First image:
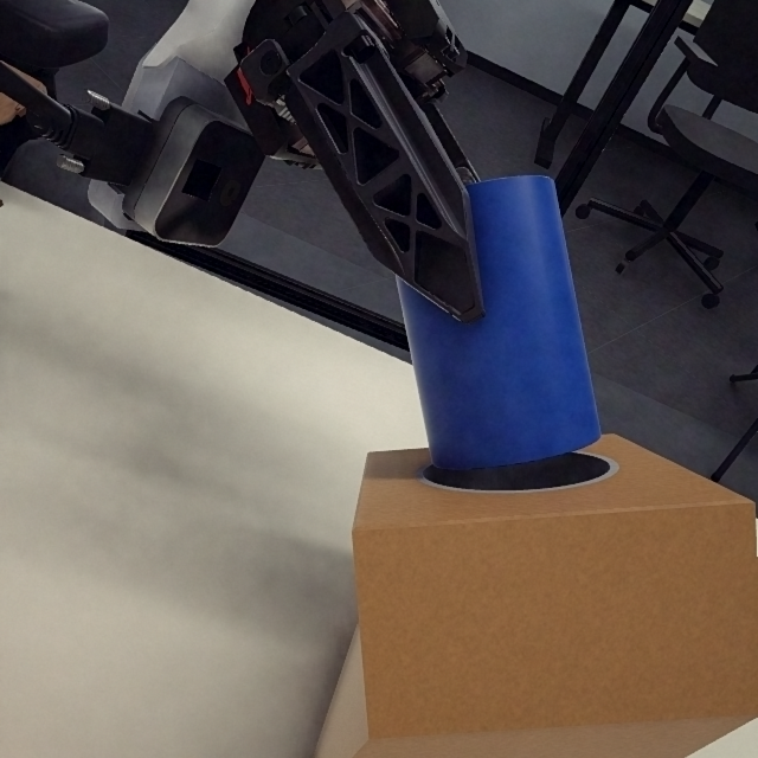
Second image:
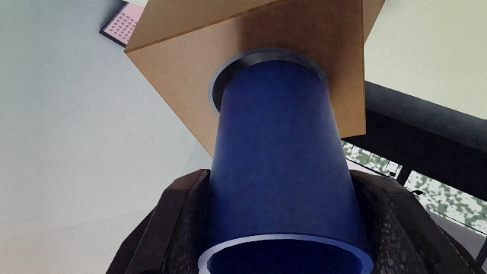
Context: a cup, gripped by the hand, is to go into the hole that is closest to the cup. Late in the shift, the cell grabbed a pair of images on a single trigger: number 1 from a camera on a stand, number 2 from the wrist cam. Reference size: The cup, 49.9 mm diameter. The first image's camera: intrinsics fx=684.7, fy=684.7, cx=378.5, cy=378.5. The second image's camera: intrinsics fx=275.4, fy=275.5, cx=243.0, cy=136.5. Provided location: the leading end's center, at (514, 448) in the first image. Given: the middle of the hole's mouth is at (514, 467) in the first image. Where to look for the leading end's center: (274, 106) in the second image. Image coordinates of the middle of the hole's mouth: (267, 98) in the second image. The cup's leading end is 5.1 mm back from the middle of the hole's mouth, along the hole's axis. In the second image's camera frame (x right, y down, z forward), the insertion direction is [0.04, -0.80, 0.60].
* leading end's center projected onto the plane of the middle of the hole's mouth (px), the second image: (273, 98)
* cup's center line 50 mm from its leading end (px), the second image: (278, 198)
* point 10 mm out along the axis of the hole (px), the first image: (511, 434)
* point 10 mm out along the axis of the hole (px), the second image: (267, 114)
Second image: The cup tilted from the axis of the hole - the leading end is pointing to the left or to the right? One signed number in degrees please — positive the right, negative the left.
0
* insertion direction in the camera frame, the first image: [0.08, 0.99, 0.08]
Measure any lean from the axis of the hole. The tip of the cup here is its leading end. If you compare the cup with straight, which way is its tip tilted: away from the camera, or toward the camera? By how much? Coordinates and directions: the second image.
Away from the camera, 7 degrees
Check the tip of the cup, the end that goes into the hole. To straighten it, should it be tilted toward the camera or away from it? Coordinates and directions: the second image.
Toward the camera
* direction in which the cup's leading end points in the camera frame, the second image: [0.04, -0.72, 0.69]
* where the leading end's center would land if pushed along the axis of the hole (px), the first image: (515, 465)
